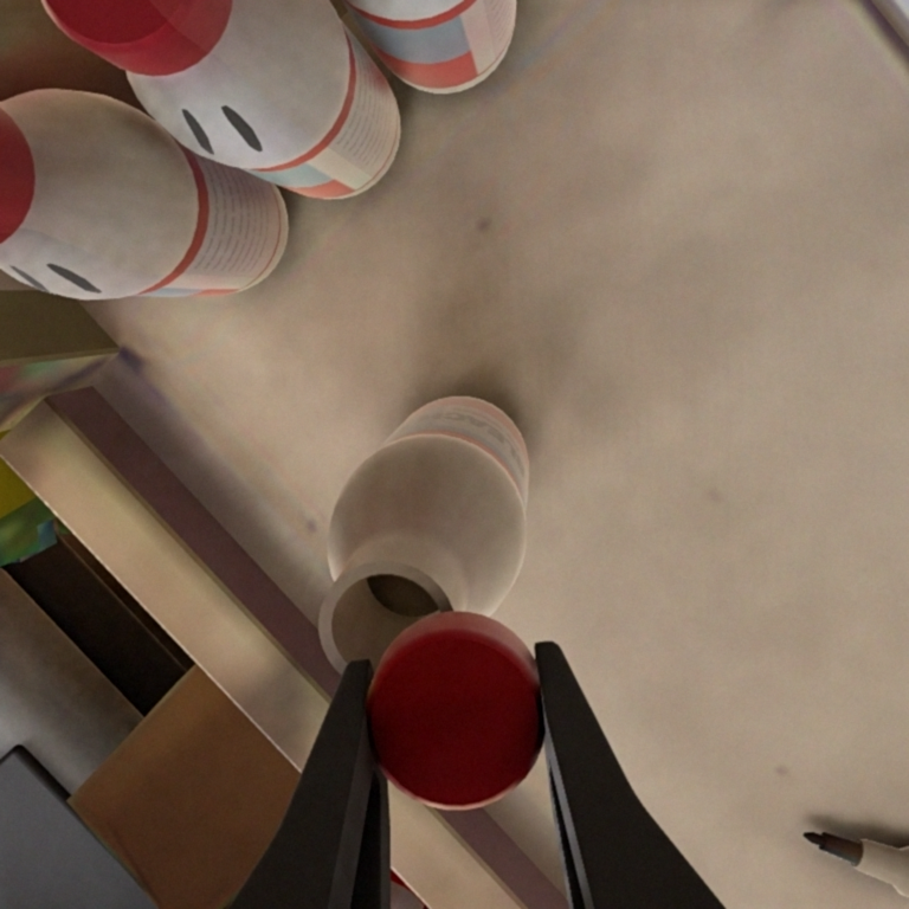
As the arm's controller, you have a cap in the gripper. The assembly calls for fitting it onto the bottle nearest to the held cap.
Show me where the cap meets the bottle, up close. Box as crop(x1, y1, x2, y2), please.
crop(210, 380, 720, 890)
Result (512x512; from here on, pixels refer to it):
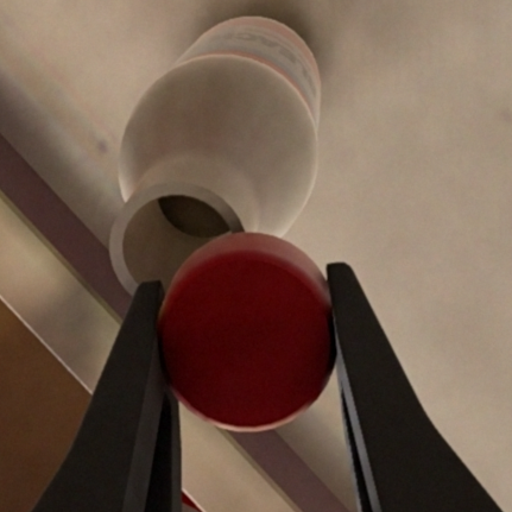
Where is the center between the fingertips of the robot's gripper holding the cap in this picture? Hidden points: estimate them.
(247,292)
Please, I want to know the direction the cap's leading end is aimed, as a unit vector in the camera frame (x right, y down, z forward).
[0.04, 0.00, 1.00]
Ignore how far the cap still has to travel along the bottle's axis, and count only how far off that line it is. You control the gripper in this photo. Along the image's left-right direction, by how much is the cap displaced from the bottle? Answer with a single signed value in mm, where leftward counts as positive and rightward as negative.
-13.1 mm
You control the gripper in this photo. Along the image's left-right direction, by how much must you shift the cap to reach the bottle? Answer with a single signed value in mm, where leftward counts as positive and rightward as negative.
+13.1 mm
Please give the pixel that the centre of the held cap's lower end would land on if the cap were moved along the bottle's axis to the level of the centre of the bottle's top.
(251,304)
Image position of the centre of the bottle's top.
(178,249)
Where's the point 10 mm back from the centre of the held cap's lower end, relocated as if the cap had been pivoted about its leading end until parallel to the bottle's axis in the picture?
(243,346)
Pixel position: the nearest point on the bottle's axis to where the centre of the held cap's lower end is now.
(173,259)
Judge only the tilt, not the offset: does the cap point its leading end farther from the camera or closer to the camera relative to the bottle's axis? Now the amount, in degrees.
Farther, 10°
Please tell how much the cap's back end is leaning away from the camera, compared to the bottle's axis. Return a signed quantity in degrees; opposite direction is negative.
-10
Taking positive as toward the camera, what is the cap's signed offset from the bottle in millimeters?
-4.9 mm
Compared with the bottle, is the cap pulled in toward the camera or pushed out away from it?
Pushed out
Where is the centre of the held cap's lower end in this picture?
(249,316)
